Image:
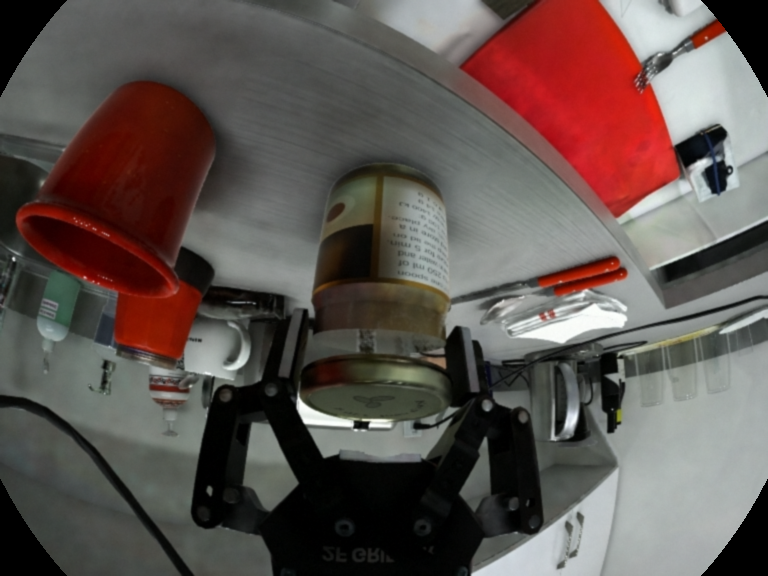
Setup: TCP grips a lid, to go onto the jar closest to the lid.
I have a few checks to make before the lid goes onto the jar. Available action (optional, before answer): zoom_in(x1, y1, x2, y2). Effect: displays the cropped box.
zoom_in(230, 200, 510, 480)
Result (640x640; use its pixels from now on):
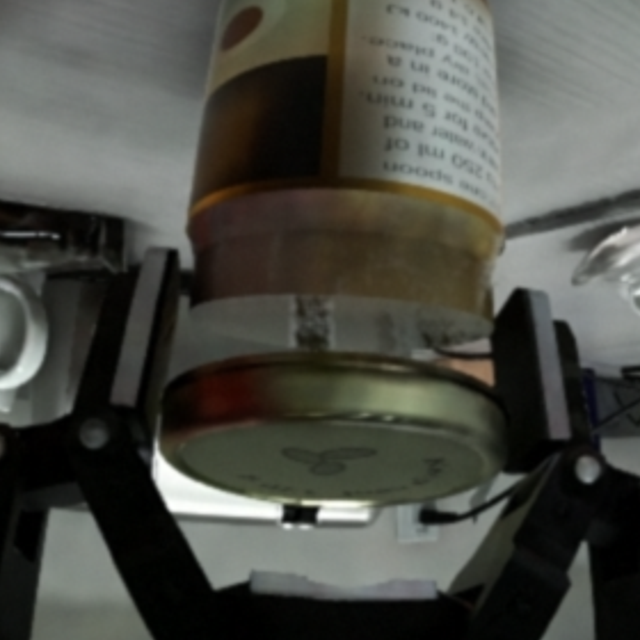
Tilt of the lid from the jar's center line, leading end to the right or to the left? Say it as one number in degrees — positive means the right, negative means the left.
-0.8
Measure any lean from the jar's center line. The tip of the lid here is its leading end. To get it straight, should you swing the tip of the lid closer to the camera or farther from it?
closer
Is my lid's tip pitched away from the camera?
Yes.
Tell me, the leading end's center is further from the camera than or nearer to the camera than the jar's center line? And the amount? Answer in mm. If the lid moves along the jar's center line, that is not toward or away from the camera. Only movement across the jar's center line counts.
Can't tell exactly from this view: somewhere between 10.0 mm nearer and 3.0 mm further. I'd look again from closer, or from another side.
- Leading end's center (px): (333, 423)
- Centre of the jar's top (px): (340, 329)
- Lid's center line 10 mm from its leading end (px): (332, 467)
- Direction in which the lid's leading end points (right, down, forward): [0.02, -0.79, 0.62]
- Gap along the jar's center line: 20.8 mm
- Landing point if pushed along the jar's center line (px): (338, 329)
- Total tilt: 17.1 degrees
